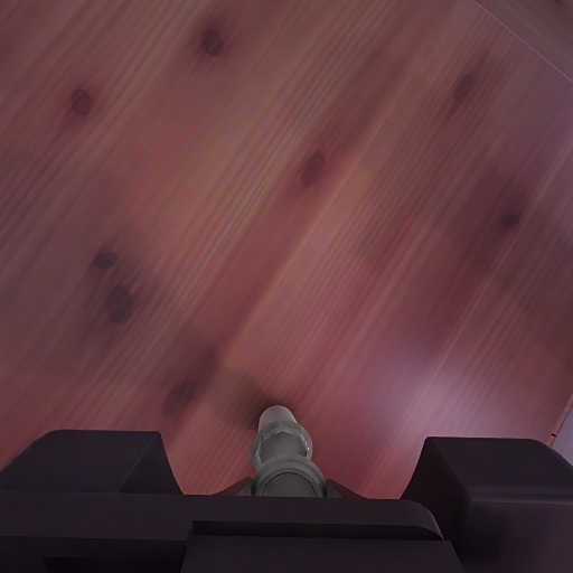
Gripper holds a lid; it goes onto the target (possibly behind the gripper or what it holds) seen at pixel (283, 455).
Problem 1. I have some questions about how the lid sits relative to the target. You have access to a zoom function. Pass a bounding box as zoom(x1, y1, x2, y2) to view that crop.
zoom(200, 370, 380, 550)
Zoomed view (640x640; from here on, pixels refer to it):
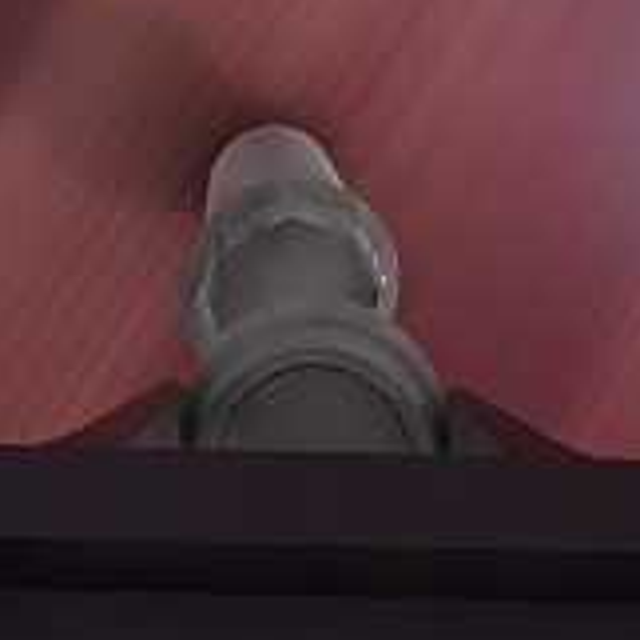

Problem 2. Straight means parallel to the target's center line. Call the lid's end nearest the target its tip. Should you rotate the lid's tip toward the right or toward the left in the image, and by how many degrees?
Toward the left, 7°

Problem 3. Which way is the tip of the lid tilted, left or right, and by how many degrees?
Right, 7 degrees

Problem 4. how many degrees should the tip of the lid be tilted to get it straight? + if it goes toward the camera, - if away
+7°

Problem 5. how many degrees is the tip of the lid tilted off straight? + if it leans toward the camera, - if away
-7°

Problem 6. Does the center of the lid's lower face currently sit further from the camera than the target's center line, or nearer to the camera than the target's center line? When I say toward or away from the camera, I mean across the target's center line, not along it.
further

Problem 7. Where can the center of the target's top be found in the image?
(294, 304)

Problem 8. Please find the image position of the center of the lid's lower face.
(314, 439)

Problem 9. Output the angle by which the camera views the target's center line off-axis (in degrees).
32°

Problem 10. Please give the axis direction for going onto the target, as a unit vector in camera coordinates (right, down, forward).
[-0.13, -0.01, 0.99]

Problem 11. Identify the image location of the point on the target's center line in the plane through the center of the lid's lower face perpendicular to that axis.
(318, 424)

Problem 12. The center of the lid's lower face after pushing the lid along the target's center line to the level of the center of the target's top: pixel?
(291, 316)
